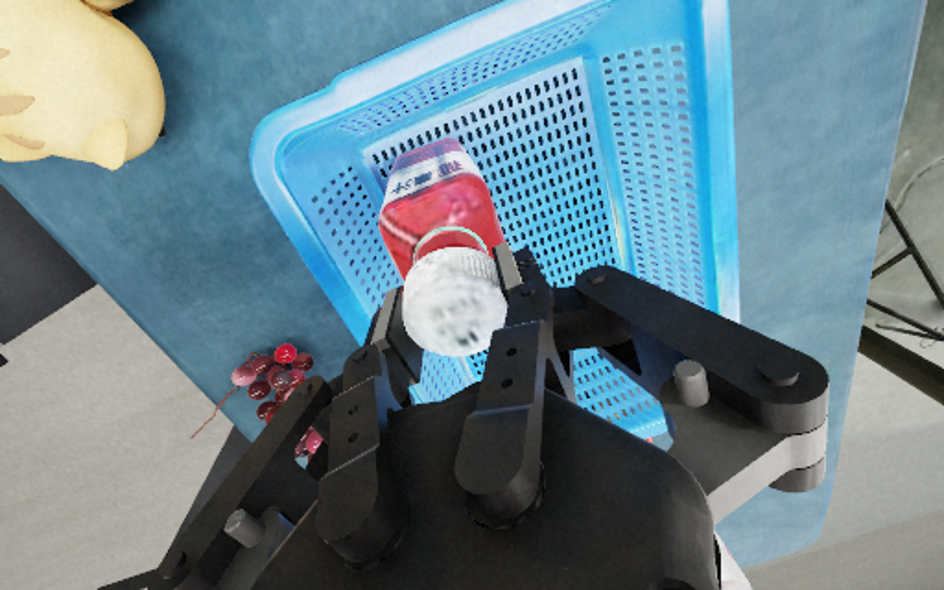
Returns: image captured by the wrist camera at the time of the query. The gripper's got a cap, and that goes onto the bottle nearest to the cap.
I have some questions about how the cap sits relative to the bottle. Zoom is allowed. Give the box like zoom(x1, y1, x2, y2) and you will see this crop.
zoom(380, 180, 570, 370)
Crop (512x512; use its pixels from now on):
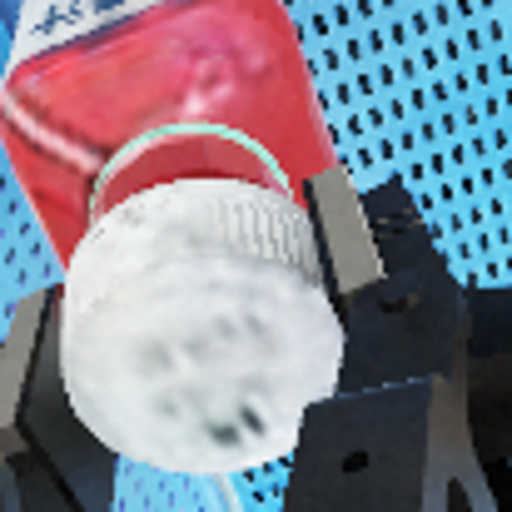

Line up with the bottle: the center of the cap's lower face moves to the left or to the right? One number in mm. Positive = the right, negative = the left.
0.1

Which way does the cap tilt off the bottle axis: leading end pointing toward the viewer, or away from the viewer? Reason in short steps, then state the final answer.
Leading end at (205, 298)
10 mm back along its center line: (209, 342)
If it were straight, that would be at (211, 333)
The difference has a component of 9.5 px away from the viewer
At about 6.3 px/mm, that's 9.5 / 6.3 = 1.5 mm
Its rear end leans asin(1.5 / 10) = 9° that way, so its leading end points toward the viewer
So: toward

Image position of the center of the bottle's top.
(201, 270)

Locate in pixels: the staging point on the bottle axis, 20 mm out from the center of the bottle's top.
(212, 334)

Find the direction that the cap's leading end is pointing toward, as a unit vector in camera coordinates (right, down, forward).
[-0.09, -0.61, 0.79]

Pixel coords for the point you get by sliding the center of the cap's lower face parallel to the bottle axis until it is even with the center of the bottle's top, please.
(198, 258)

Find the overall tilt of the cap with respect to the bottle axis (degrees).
9°
